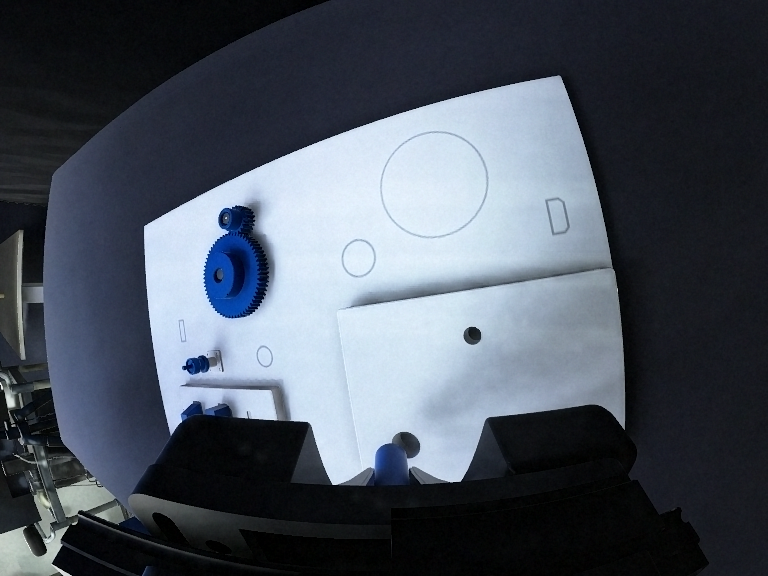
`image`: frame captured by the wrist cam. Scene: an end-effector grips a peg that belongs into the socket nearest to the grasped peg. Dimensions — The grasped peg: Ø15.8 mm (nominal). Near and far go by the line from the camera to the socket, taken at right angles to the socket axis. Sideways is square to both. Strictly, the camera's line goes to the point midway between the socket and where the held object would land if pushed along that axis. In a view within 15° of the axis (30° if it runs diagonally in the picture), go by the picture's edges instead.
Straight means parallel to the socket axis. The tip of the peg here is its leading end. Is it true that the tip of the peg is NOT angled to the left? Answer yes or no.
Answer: no

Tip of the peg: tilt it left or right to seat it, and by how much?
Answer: Right by 17°

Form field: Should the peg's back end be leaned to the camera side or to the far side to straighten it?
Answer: The back end should be leaned 16° to the far side.

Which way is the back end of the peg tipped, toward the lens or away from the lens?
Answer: Toward the lens

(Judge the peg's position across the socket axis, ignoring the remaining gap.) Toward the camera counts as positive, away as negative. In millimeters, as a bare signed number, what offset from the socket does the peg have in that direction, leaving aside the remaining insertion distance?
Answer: 2.8

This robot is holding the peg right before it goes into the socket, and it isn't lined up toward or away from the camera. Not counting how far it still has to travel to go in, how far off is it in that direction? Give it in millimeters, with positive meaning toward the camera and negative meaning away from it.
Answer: +2.8 mm
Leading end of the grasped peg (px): (390, 456)
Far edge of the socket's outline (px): (397, 454)
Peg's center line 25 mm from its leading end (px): (391, 479)
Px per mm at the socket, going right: 1.8
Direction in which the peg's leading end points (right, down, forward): [0.00, 0.04, 1.00]
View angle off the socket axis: 32°
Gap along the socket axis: 22.4 mm
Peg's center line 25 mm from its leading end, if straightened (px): (369, 479)
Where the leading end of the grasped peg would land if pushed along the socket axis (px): (405, 440)
